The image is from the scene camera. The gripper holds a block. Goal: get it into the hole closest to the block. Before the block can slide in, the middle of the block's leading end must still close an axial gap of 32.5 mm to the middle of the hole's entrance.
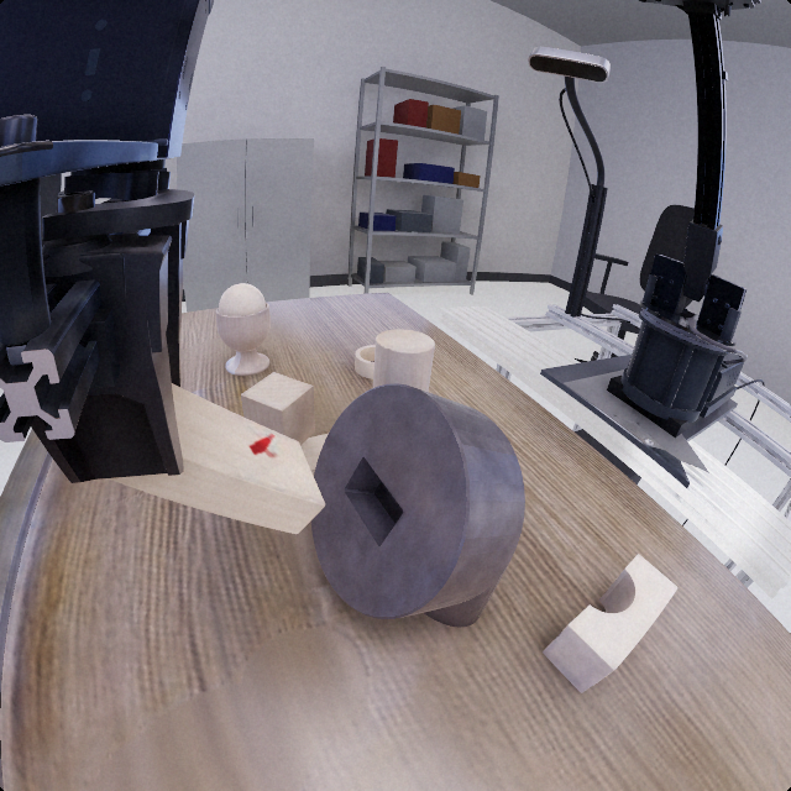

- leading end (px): [298, 486]
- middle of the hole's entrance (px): [370, 500]
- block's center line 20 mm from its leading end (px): [247, 469]
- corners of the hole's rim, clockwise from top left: [363, 455], [404, 511], [379, 547], [343, 490]
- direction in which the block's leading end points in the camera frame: [0.60, 0.39, 0.69]
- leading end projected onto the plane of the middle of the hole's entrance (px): [375, 494]
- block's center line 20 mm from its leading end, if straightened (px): [241, 478]
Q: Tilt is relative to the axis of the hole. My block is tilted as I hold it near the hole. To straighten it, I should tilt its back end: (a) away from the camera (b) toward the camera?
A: a
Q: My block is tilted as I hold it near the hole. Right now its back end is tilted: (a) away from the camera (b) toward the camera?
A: b
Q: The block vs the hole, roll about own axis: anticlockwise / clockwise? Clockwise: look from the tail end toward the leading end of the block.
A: clockwise
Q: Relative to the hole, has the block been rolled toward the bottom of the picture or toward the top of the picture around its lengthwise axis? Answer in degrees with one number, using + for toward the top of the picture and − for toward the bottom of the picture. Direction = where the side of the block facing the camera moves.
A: -5
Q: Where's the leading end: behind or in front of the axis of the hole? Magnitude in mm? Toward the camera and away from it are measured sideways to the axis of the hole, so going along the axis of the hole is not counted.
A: 2.2 mm in front
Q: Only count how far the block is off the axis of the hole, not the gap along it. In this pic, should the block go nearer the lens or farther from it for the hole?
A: Farther
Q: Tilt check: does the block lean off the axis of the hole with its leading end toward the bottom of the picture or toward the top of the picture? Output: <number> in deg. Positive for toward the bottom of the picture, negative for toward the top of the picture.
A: 9
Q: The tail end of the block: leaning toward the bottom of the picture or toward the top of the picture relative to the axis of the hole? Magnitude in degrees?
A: 9° up
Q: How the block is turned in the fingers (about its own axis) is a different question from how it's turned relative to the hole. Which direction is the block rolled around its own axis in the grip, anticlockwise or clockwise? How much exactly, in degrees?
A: 1° anticlockwise
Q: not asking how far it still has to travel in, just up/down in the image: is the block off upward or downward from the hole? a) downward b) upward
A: b
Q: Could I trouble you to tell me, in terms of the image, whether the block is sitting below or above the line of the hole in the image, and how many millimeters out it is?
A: Above, 2.3 mm
